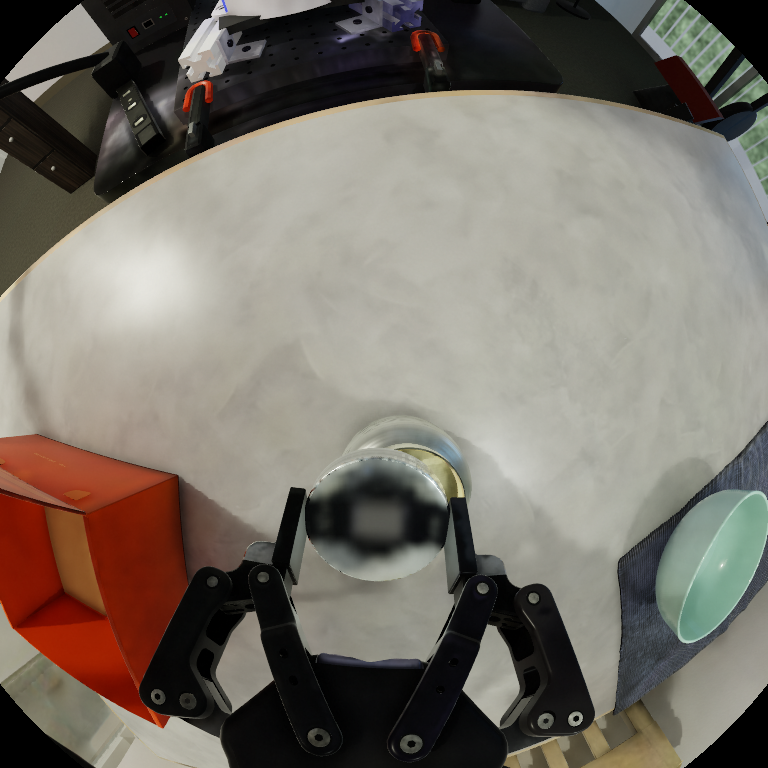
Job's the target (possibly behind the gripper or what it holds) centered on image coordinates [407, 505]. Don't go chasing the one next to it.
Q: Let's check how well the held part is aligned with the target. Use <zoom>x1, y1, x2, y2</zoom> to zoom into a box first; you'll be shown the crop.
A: <zoom>190, 400, 470, 680</zoom>
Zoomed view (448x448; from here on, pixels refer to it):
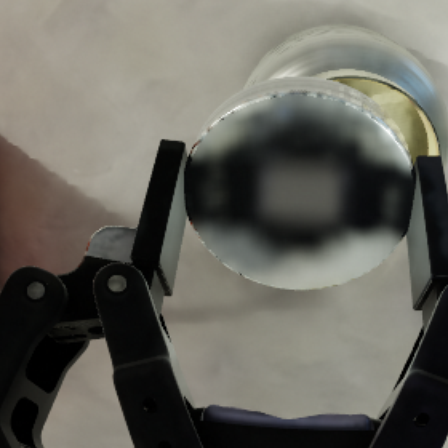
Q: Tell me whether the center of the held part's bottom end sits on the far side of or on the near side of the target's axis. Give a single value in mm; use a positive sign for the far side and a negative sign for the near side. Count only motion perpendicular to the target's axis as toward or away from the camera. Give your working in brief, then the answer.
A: Leading end at [300, 180], target at [348, 168]
Gap along the axis ≈ 11.2 mm
Pushed straight on, it lands at [300, 167]
Its miss has a component of 6.6 px to the near side
Scale that way ≈ 3.0 px/mm
Offset = 6.6 / 3.0 = 2.2 mm
=> -2.2
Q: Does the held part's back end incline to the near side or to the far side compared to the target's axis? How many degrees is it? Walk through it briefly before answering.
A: If it were straight, the held part would be seen about 21° from end-on
It's seen about 28° from end-on
Its back end leans 28 - 21 = 7° to the far side, so its leading end points to the near side
=> 7° to the far side
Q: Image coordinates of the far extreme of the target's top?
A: [356, 250]
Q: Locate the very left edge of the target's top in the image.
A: [252, 177]
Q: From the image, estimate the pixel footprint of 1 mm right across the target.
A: 3.2
